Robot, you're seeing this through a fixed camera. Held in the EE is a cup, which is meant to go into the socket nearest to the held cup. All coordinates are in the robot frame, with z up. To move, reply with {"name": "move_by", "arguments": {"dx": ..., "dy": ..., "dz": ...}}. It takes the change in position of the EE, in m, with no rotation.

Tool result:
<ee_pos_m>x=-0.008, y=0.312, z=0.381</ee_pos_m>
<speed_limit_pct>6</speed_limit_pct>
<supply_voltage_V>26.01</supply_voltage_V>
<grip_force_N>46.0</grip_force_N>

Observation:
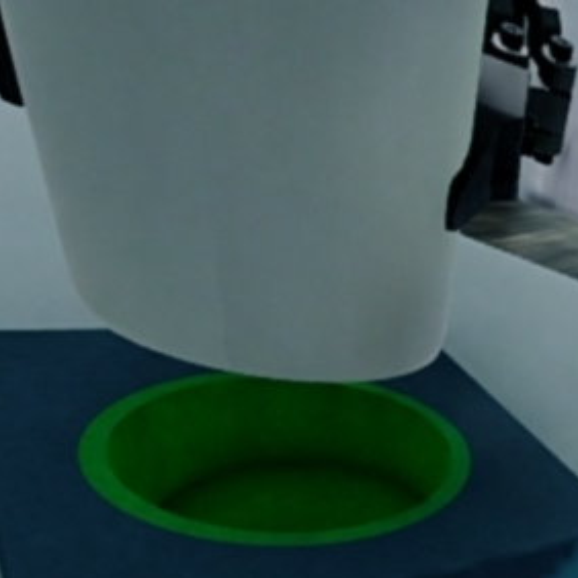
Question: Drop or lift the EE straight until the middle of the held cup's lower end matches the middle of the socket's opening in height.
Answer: {"name": "move_by", "arguments": {"dx": 0.000, "dy": 0.000, "dz": -0.031}}
